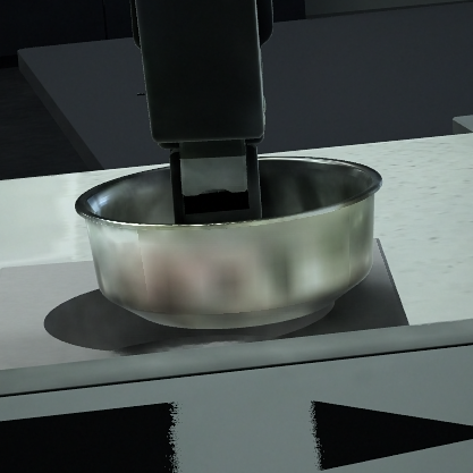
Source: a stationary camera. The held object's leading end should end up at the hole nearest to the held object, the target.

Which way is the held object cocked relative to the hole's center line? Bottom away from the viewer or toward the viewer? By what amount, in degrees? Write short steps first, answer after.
If it were straight, the held object would be seen about 75° from end-on
It's seen about 75° from end-on
Its tail end leans 75 - 75 = 0°
So: 0°
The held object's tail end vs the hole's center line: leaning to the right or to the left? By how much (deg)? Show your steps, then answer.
Bottom at x=238, y=301
20 mm back along its center line: x=231, y=227
If it were straight, that would be at x=232, y=227
The difference has a component of 0.6 px to the left
At about 3.88 px/mm, that's 0.6 / 3.88 = 0.2 mm
Its tail end leans asin(0.2 / 20) = 1° that way, so its bottom points to the right
So: 1° left
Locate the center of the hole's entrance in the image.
x=189, y=309
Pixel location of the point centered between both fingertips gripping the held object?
x=221, y=280
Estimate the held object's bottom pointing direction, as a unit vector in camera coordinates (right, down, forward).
[0.08, 0.97, 0.24]
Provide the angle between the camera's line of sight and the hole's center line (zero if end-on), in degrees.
75
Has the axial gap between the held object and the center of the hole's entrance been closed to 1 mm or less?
yes
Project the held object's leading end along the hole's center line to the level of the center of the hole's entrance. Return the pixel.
x=238, y=303
